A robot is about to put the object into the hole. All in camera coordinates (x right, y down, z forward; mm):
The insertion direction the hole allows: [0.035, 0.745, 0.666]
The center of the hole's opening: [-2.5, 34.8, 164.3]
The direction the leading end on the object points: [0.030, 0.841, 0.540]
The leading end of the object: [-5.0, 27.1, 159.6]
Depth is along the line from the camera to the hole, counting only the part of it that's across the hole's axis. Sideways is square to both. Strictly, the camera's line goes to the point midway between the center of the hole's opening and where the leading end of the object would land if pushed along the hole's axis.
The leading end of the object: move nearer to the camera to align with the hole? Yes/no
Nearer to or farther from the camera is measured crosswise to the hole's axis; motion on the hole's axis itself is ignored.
yes

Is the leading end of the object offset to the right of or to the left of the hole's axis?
left

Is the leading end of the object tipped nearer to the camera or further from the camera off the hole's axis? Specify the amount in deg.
9.0° nearer

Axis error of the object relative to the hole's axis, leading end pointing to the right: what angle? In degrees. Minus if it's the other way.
-1.0
